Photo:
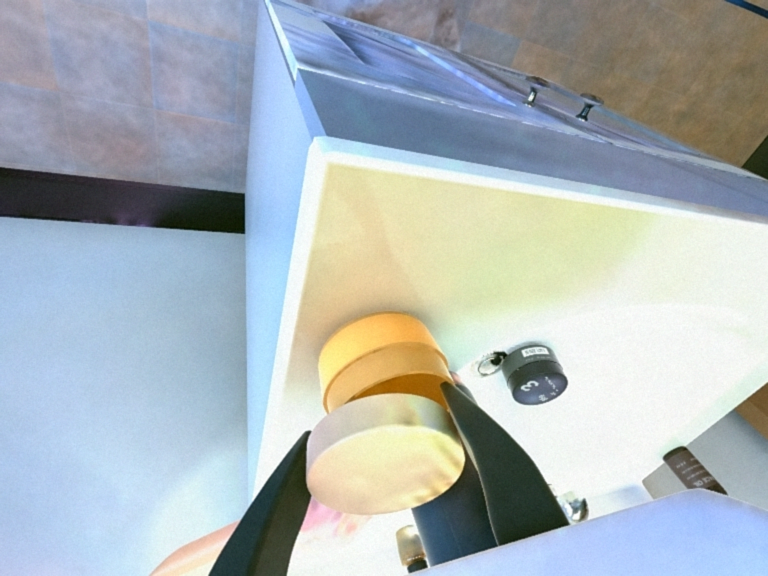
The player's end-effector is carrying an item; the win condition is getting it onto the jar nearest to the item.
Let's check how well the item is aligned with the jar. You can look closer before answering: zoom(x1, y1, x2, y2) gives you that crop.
zoom(240, 290, 510, 560)
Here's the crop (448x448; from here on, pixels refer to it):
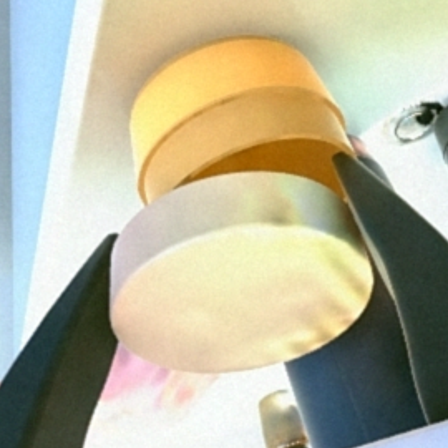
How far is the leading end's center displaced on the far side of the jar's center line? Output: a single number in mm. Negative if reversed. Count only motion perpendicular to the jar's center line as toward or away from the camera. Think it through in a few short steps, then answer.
Leading end at (236,252), jar at (260,204)
Gap along the axis ≈ 10.5 mm
Pushed straight on, it lands at (226,221)
Its miss has a component of 4.3 px farther from the camera
Scale that way ≈ 1.67 px/mm
Offset = 4.3 / 1.67 = 2.6 mm
So: +2.6
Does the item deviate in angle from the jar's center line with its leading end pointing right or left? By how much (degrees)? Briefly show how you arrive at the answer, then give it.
Leading end at (236,252)
10 mm back along its center line: (241,284)
If it were straight, that would be at (246,285)
The difference has a component of 4.8 px left
At about 3.58 px/mm, that's 4.8 / 3.58 = 1.3 mm
Its tail end leans asin(1.3 / 10) = 7° that way, so its leading end points right
So: Right, 7°
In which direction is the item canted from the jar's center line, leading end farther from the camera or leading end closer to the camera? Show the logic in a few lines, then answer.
If it were straight, the item would be seen about 64° from end-on
It's seen about 57° from end-on
Its tail end leans 64 - 57 = 7° closer to the camera, so its leading end points farther from the camera
So: Farther
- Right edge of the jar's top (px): (360,166)
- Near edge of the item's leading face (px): (210,176)
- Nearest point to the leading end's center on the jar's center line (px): (271,235)
